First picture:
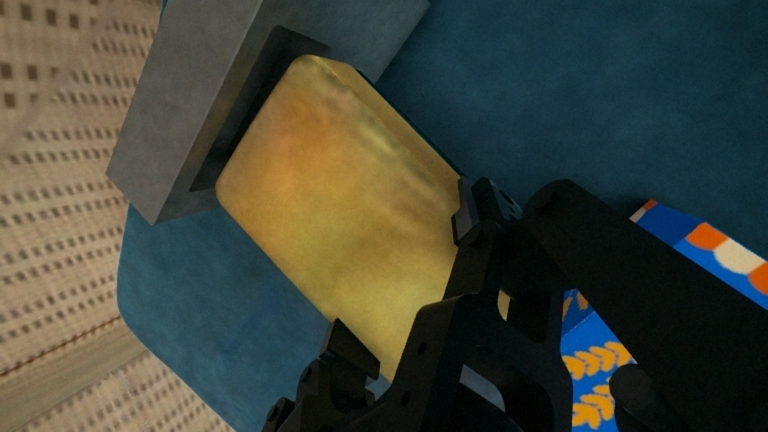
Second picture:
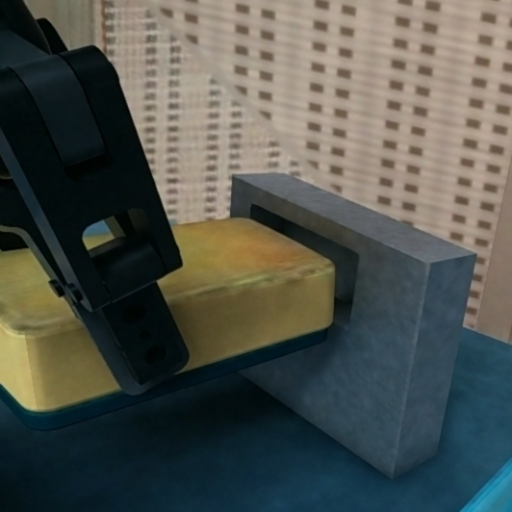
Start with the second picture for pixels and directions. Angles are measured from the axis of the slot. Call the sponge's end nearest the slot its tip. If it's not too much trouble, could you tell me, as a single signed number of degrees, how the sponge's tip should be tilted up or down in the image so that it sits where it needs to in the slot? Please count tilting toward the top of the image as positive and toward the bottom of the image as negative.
-2°

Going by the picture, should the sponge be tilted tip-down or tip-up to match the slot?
tip-down

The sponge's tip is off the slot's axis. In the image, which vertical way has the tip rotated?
Up

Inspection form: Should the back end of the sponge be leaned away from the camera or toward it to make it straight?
The back end should be leaned 4° toward the camera.

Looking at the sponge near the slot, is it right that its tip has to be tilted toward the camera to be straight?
No

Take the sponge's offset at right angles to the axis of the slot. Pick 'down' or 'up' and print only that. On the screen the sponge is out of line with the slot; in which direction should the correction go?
up

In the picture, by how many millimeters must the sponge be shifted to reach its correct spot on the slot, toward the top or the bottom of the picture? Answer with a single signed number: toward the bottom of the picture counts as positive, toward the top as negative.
-3.5 mm

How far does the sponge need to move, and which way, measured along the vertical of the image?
3.5 mm toward the top
